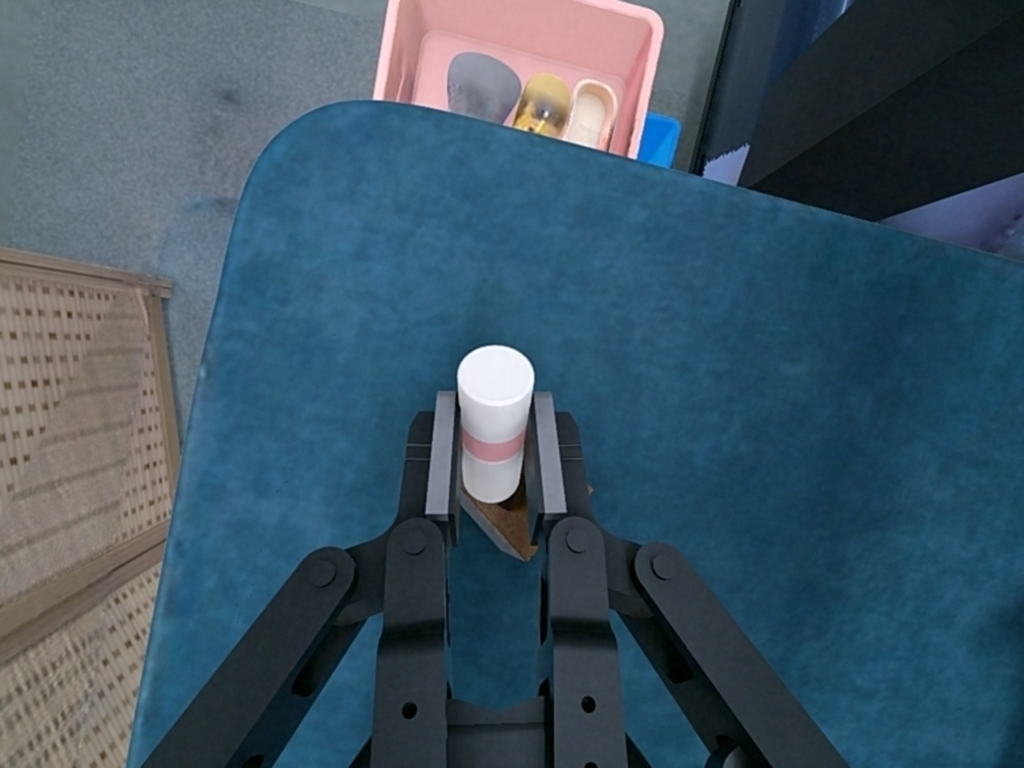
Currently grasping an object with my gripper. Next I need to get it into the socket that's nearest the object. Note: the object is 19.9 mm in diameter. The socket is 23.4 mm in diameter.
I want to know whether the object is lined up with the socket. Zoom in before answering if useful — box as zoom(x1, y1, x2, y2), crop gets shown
zoom(360, 350, 600, 590)
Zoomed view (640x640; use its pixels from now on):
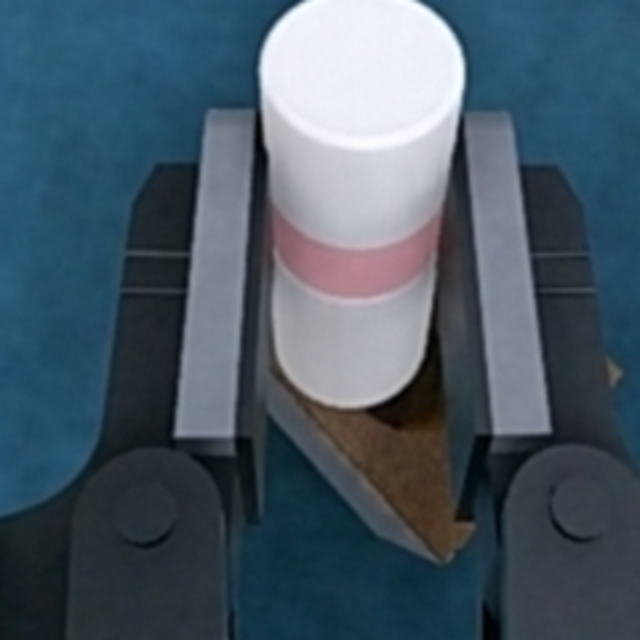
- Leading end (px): [350, 339]
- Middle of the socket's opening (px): [420, 348]
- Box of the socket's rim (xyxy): [338, 266, 499, 433]
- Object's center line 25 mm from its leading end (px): [354, 245]
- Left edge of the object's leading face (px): [274, 342]
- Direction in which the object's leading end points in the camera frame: [-0.06, 0.60, 0.80]
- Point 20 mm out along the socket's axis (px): [451, 338]
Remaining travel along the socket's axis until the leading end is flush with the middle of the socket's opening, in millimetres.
Unclear when looking along the axis: probably 4 to 23 mm. A side view would settle it.
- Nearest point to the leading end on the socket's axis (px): [435, 343]
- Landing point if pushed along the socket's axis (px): [339, 344]
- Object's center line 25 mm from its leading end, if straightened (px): [383, 324]
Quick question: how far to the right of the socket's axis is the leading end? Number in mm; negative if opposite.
-11.6
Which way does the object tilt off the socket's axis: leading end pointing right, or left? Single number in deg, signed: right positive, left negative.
7.1
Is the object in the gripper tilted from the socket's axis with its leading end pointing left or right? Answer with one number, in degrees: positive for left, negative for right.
-7.1
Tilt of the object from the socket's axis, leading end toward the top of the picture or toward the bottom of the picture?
Down
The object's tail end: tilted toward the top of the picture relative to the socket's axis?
Yes
